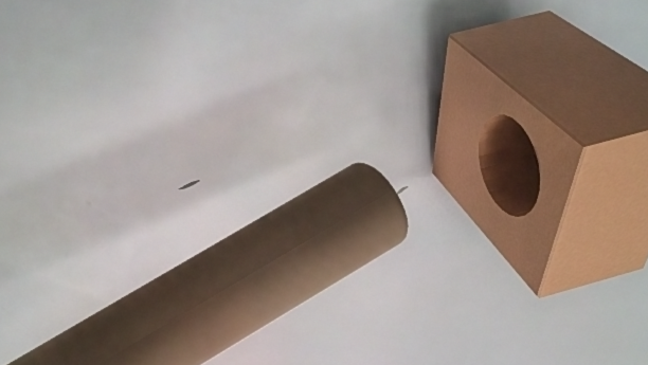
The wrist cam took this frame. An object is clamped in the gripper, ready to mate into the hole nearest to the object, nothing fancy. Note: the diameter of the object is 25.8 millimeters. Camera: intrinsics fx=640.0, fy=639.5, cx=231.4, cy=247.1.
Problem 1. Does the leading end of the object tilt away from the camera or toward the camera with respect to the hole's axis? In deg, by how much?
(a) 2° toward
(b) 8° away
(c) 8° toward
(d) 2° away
d
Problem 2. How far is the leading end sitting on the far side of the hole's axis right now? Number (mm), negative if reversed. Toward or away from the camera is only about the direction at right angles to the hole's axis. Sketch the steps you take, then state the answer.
Leading end at (383, 199), hole at (507, 166)
Gap along the axis ≈ 36.6 mm
Pushed straight in, it lands at (503, 167)
Its miss has a component of 3.7 px away from the camera
Scale that way ≈ 1.93 px/mm
Offset = 3.7 / 1.93 = 1.9 mm
Final answer: +1.9
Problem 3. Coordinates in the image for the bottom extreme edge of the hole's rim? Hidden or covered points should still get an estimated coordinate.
(520, 216)
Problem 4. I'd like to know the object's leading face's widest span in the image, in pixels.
90 px
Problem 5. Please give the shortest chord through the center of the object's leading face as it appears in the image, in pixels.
34 px
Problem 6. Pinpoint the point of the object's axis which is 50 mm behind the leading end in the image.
(229, 290)
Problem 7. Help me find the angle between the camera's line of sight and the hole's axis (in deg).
60°
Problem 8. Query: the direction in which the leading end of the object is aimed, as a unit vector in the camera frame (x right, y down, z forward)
[0.86, -0.50, 0.14]
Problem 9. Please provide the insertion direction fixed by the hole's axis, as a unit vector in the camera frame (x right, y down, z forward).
[0.96, -0.25, 0.10]
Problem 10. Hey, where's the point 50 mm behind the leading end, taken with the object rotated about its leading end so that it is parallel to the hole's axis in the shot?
(210, 245)
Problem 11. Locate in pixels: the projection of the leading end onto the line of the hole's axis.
(385, 198)
